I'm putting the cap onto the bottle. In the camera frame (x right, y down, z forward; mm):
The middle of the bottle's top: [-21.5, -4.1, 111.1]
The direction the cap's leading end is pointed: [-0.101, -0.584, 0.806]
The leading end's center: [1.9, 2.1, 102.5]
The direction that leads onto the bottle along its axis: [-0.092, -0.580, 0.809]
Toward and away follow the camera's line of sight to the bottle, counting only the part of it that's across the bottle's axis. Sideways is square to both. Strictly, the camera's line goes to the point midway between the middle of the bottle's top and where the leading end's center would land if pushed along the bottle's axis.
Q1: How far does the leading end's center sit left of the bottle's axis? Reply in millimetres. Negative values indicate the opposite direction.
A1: -22.3

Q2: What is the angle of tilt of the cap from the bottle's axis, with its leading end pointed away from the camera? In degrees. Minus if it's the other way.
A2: -0.3

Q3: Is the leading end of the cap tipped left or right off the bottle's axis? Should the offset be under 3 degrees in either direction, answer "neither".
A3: neither
